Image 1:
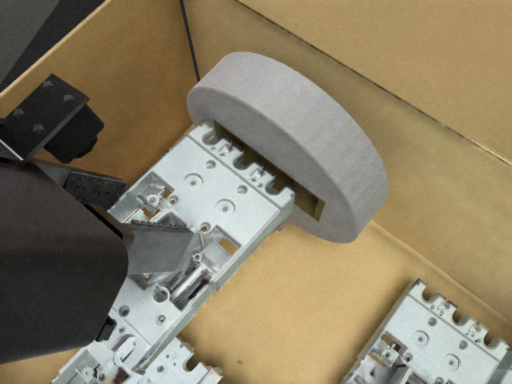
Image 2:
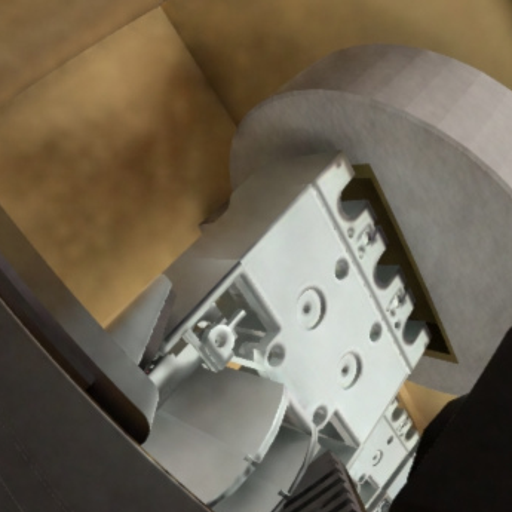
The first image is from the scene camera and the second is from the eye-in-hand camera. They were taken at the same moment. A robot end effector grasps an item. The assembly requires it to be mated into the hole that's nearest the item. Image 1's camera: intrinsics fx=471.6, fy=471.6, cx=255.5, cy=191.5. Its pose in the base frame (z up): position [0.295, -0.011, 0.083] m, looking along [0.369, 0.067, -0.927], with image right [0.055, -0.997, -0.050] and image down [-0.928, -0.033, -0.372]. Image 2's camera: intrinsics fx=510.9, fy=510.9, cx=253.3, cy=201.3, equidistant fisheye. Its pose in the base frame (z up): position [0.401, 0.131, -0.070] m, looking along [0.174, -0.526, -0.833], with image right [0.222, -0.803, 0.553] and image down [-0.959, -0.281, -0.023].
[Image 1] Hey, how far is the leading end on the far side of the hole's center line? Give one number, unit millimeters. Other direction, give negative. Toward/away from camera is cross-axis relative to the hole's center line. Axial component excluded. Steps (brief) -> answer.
Image 1: leading end at (248, 166), hole at (267, 171)
Image 2: leading end at (352, 254), hole at (377, 272)
Let g be the gap along the axis, d the offset away from image 1's camera, and s the offset to the right in image 1
s ≈ -10.9 mm
In image 1 it looks 5.5 mm out along the axis: 0.95 g + 0.3 d + 0.01 s = 5.5
In image 2 it looks -9.9 mm across the axis (right is positive): -0.84 d + 0.55 s = -9.9
Solving: g = 4.4 mm, d = 4.6 mm
=> 4.6
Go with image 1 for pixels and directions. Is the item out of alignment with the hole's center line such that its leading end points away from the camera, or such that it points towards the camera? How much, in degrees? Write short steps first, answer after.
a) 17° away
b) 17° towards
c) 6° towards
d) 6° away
If it were straight, the item would be seen about 74° from end-on
It's seen about 68° from end-on
Its rear end leans 74 - 68 = 6° towards the camera, so its leading end points away from the camera
=> d
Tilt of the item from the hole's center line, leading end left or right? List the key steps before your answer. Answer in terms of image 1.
Leading end at (248, 166)
50 mm back along its center line: (193, 221)
If it were straight, that would be at (195, 225)
The difference has a component of 3.2 px left
At about 1.66 px/mm, that's 3.2 / 1.66 = 1.9 mm
Its rear end leans asin(1.9 / 50) = 2° that way, so its leading end points right
=> Right
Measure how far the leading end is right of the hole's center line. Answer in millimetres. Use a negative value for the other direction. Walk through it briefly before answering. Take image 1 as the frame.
Leading end at (248, 166), hole at (267, 171)
Gap along the axis ≈ 4.4 mm
Pushed straight in, it lands at (252, 161)
Its miss has a component of 17.3 px left
Scale that way ≈ 1.58 px/mm
Offset = 17.3 / 1.58 = 10.9 mm
=> -10.9
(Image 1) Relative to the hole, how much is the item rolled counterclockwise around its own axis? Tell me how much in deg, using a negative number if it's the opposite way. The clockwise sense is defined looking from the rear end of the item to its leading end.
0
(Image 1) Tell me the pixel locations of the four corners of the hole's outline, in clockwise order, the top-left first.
(219, 124), (318, 199), (313, 217), (223, 148)
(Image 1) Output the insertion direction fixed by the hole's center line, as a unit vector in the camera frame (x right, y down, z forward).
[0.64, -0.72, 0.26]
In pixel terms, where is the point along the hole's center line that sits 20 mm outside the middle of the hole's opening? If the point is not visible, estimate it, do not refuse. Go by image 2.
(342, 314)
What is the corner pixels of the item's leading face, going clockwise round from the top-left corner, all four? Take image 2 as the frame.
(264, 163), (343, 149), (431, 337), (358, 327)
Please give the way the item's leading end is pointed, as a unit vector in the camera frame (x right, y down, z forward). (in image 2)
[0.60, -0.59, 0.54]
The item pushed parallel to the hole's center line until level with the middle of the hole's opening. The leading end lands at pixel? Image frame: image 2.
(360, 245)
